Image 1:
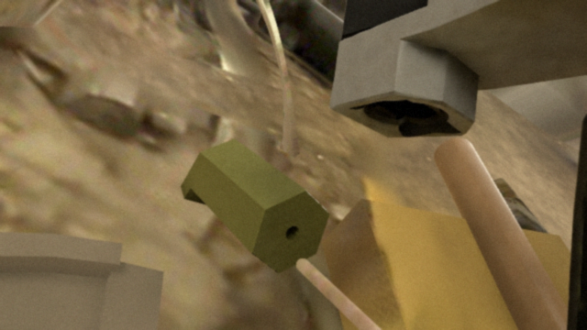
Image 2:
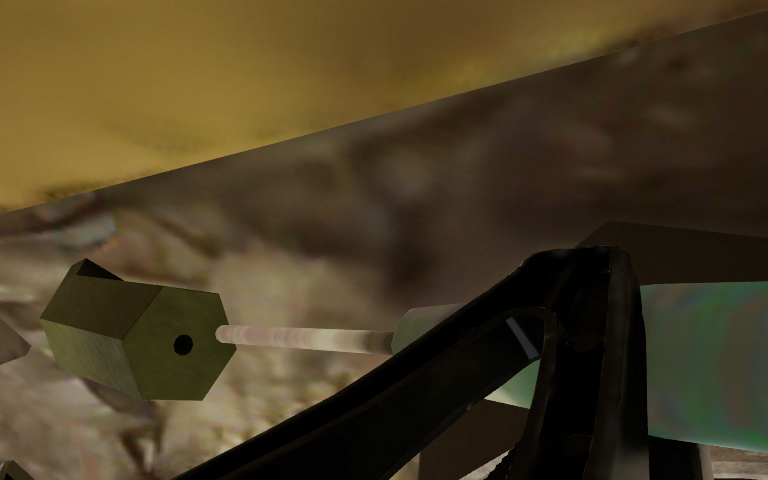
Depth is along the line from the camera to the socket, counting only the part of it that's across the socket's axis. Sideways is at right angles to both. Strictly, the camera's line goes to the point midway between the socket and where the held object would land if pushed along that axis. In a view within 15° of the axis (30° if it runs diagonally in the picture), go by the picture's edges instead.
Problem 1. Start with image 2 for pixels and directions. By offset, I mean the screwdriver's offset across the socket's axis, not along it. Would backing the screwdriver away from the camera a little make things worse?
Yes
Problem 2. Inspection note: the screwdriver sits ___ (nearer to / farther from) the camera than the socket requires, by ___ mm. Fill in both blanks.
Farther from, 3.2 mm
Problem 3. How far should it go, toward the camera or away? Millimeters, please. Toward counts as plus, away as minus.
+3.2 mm
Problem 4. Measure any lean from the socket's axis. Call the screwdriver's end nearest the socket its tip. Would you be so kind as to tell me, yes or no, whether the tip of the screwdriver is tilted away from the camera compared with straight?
Yes
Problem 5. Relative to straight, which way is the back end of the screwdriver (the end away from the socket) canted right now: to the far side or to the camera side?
Camera side
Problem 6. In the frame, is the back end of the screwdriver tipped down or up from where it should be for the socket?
up
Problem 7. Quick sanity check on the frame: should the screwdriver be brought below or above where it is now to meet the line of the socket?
Below
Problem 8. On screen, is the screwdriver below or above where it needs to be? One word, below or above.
above
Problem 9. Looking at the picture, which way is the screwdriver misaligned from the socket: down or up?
Up
